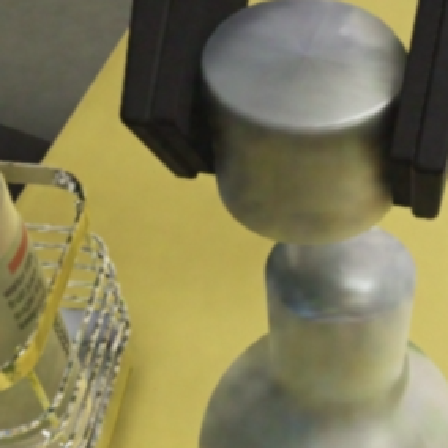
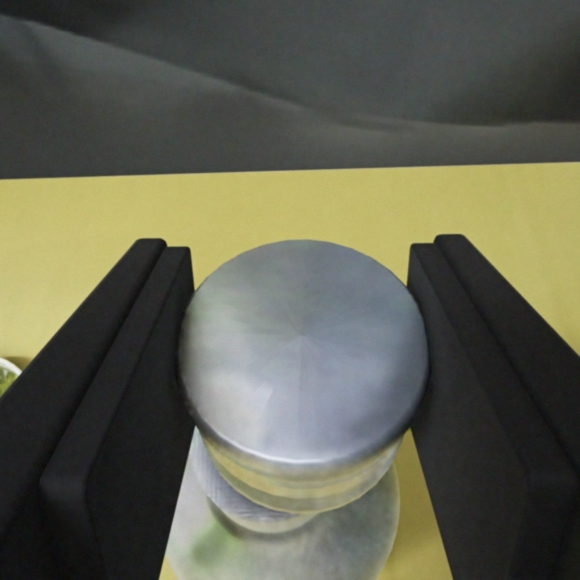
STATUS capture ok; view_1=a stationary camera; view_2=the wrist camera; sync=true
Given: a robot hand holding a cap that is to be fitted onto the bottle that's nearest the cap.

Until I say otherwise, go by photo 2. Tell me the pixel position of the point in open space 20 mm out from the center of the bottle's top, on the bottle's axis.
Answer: [259, 402]

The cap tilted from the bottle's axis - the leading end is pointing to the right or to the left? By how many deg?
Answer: 0°

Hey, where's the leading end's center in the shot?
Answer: [301, 409]

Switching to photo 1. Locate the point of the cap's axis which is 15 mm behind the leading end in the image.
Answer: [306, 102]

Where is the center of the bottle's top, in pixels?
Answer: [341, 270]

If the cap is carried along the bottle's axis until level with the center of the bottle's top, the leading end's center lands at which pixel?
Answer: [309, 263]

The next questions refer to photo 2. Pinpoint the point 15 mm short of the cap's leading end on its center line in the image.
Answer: [301, 364]

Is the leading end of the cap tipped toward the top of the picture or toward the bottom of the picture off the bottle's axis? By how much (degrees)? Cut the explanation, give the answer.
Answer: 4° down

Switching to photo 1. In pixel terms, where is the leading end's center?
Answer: [308, 181]

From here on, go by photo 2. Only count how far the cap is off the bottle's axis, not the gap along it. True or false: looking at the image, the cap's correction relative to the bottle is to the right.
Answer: False

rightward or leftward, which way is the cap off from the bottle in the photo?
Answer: rightward

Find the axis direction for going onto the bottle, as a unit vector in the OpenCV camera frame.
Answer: [0.01, 0.47, 0.88]

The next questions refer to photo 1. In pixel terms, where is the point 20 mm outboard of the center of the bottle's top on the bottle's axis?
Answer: [344, 179]

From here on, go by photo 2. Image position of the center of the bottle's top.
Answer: [266, 437]

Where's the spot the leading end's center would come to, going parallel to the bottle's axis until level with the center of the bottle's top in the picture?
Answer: [300, 439]

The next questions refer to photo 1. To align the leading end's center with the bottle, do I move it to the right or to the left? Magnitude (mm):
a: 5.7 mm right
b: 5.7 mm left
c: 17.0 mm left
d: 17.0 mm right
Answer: a

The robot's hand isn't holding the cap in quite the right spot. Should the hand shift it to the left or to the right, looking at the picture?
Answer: It should shift it to the right.
